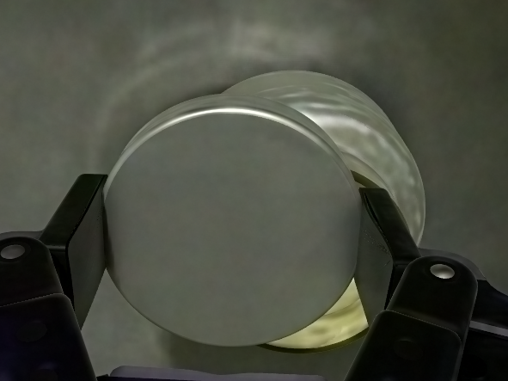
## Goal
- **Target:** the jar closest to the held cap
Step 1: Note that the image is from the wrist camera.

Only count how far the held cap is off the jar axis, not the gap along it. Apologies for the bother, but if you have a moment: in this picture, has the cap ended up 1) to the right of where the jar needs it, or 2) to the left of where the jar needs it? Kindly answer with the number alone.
2

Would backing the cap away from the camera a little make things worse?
No

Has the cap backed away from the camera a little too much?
No

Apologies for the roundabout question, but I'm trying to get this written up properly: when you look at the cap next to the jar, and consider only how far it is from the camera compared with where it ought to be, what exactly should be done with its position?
Move it farther from the camera
